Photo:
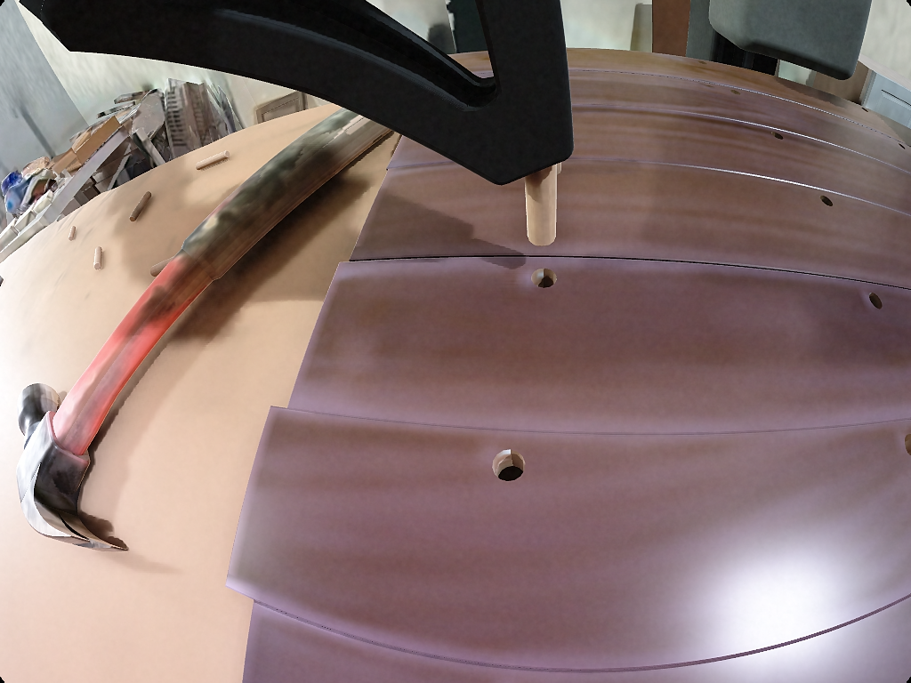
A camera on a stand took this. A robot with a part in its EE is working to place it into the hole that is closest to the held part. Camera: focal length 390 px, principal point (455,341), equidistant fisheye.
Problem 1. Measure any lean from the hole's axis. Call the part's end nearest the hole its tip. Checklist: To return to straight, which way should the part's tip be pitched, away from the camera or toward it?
The tip should be pitched 4° away from the camera.
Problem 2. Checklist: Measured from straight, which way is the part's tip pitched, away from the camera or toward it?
The tip is pitched 4° toward the camera.
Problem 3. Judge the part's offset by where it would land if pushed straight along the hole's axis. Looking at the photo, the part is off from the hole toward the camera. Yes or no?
No
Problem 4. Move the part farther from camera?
No
